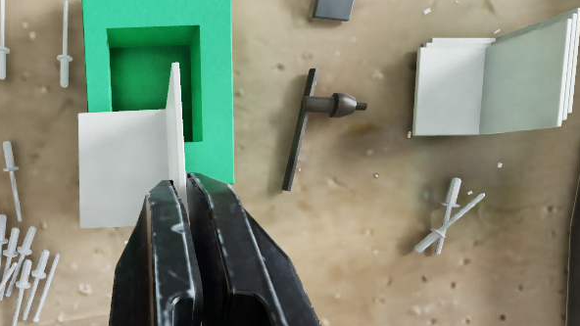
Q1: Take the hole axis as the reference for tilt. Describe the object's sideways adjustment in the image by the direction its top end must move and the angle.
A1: Right, 3°

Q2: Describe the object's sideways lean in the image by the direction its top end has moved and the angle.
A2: Left, 3°

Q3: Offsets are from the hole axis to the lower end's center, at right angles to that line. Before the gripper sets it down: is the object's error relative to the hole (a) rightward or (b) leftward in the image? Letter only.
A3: b

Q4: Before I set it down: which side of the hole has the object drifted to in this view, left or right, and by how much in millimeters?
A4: Left, 10.6 millimeters

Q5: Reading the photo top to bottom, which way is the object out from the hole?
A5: Toward the bottom

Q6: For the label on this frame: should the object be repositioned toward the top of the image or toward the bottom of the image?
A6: Top

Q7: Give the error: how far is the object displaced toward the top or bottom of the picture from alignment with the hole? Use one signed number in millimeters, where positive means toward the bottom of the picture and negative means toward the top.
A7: +30.8 mm

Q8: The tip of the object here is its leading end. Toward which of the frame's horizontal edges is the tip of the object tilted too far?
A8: Toward the bottom edge
